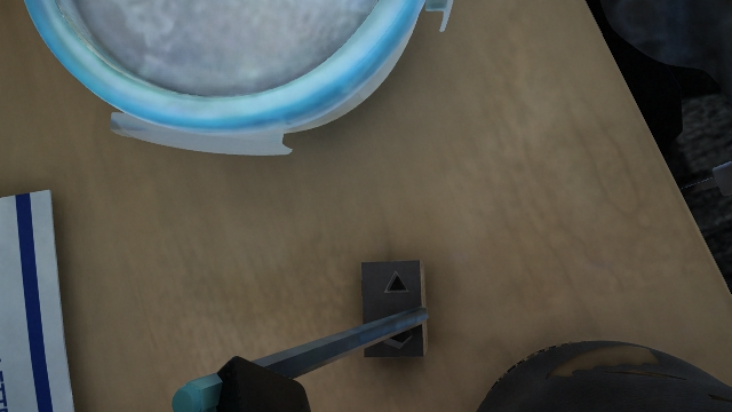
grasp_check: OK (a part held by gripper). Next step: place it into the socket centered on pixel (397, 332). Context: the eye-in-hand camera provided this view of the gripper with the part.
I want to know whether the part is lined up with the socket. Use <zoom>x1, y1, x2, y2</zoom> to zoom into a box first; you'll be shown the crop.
<zoom>360, 260, 480, 380</zoom>
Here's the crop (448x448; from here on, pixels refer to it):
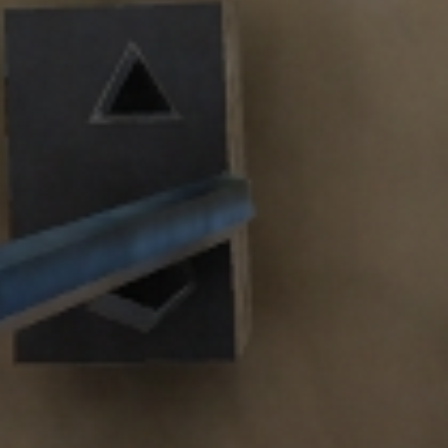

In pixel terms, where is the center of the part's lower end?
(227, 205)

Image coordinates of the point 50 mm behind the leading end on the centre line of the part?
(63, 267)

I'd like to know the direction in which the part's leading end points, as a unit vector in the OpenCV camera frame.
[0.37, 0.04, 0.93]

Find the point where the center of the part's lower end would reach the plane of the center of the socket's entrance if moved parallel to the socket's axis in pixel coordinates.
(228, 204)

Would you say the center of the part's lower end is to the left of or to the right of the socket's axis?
Right

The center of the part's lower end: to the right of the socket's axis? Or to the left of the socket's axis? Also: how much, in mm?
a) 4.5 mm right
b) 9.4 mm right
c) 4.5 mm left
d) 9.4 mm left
b

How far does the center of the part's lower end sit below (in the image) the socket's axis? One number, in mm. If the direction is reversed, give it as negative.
-7.3

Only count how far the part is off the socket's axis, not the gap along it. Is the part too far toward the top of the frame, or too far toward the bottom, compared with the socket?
Too far toward the top

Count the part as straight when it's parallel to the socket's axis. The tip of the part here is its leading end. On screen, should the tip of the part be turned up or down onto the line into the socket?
down

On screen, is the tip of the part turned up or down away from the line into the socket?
up

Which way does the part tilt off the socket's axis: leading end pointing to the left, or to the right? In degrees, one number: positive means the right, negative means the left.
13

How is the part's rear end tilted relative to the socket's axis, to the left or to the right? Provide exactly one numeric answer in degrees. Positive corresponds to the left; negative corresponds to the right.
13

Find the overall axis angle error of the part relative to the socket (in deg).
13°
